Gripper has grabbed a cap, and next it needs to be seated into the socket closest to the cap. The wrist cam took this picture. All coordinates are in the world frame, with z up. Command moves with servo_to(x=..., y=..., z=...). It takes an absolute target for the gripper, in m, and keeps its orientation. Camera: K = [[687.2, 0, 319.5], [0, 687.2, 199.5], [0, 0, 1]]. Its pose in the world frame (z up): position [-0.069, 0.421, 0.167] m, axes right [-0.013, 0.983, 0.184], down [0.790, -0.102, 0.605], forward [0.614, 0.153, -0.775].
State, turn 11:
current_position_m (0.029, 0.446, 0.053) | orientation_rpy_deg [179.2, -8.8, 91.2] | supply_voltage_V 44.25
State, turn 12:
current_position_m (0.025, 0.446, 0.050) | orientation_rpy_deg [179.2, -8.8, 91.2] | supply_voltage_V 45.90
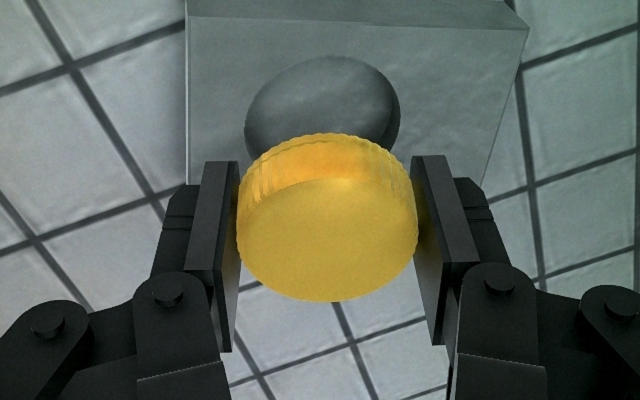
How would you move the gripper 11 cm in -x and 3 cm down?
servo_to(x=-0.085, y=0.446, z=0.020)
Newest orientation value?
[179.2, -8.8, 91.2]
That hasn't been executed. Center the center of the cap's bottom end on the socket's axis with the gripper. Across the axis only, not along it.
servo_to(x=0.025, y=0.452, z=0.050)
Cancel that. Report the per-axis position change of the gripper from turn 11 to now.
(-0.004, 0.000, -0.003)
